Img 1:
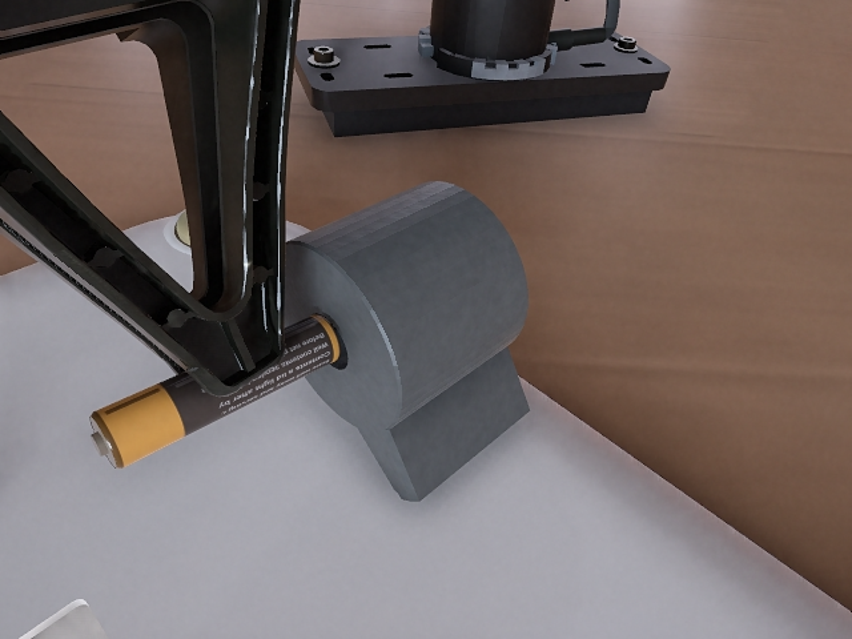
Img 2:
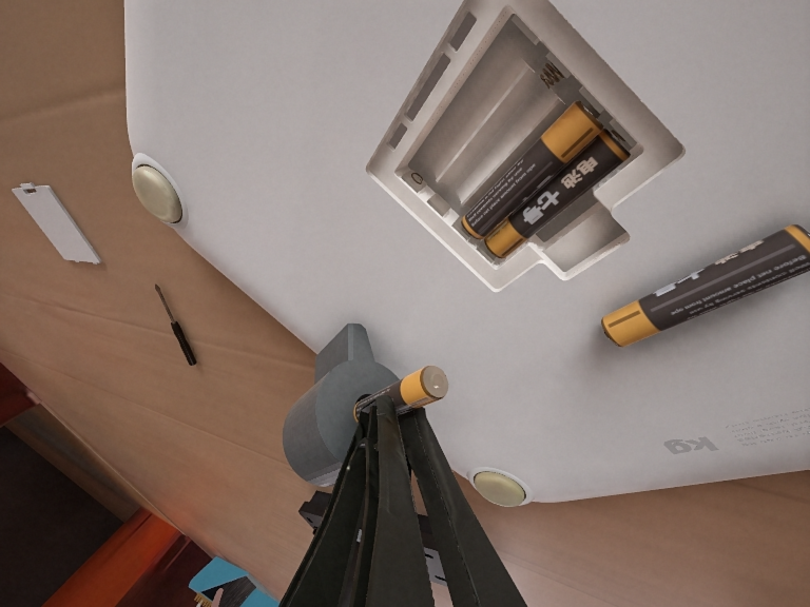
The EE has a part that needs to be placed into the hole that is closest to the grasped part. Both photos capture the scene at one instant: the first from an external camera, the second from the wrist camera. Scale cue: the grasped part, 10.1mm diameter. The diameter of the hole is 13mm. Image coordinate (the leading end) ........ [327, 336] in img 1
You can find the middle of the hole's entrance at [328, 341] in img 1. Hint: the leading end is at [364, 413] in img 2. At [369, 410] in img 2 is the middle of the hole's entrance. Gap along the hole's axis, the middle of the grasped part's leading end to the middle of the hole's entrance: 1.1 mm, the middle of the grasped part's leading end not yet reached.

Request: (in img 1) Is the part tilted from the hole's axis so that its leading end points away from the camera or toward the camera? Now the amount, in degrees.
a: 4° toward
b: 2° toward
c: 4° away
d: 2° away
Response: d
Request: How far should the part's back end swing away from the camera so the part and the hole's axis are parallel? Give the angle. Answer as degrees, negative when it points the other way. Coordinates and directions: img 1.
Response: 2
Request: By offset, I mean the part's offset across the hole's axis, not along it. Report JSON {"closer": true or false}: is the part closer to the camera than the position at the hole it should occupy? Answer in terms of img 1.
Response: {"closer": true}
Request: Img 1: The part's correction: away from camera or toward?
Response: Away from the camera.
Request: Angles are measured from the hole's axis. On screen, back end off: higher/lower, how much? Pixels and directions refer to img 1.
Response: Higher, 3°
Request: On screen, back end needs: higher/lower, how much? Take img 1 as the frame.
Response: Lower, 3°
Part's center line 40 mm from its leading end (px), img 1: [126, 431]
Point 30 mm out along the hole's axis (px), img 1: [193, 417]
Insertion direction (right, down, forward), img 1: [0.71, -0.43, 0.55]
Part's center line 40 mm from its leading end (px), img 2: [428, 384]
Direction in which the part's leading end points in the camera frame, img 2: [-0.56, 0.45, 0.70]
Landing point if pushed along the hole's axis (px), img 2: [363, 414]
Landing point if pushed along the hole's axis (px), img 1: [331, 334]
